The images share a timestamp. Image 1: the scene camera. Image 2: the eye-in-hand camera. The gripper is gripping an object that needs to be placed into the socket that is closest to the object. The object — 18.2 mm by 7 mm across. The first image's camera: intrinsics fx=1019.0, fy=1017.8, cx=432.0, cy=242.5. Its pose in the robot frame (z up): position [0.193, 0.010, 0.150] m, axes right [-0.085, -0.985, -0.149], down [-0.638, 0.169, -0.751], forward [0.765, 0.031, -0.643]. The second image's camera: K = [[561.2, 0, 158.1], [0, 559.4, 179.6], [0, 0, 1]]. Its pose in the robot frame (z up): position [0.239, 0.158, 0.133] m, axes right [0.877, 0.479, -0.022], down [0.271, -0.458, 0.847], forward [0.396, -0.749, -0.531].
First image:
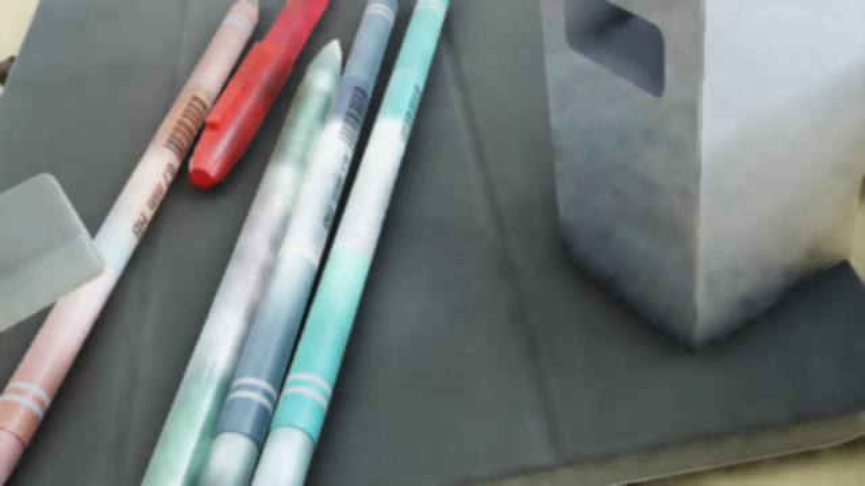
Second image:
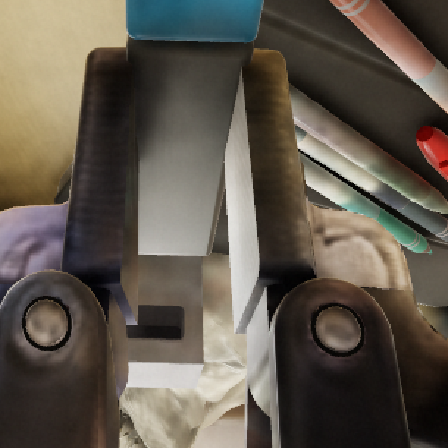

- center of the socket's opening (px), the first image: [611, 38]
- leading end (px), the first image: [79, 218]
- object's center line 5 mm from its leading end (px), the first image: [41, 238]
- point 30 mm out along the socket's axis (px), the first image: [449, 117]
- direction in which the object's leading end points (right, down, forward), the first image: [0.82, -0.50, 0.27]
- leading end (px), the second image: [171, 244]
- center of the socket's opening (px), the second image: [151, 321]
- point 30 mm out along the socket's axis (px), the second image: [152, 291]
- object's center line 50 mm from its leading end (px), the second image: [185, 84]
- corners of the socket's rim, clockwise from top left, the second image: [120, 304], [184, 306], [184, 339], [118, 337]
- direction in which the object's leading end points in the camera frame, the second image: [-0.03, 0.60, 0.80]
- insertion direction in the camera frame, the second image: [-0.02, 0.53, 0.85]
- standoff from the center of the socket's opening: 81.7 mm
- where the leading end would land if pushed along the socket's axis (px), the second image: [163, 344]
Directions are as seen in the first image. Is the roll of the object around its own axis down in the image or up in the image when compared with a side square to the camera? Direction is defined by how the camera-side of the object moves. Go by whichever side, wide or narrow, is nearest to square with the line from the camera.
down
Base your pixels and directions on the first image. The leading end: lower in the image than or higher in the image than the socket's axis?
higher
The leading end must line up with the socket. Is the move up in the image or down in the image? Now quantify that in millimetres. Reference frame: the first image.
down, 9.1 mm
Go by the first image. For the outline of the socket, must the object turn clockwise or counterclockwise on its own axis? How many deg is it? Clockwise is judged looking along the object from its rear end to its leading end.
0°
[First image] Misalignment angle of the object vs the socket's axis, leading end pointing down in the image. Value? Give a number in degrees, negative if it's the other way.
-3
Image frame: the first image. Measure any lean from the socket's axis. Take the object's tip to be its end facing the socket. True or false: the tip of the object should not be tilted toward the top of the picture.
True
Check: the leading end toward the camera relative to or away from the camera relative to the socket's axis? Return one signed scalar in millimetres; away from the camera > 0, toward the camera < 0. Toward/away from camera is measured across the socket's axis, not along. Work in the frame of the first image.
-1.2
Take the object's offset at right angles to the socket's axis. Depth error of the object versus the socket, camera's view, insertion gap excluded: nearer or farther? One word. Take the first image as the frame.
nearer
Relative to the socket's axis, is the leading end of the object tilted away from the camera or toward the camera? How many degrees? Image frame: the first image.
toward, 3°
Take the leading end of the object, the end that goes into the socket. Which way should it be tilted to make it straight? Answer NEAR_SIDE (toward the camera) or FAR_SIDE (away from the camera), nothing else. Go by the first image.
FAR_SIDE
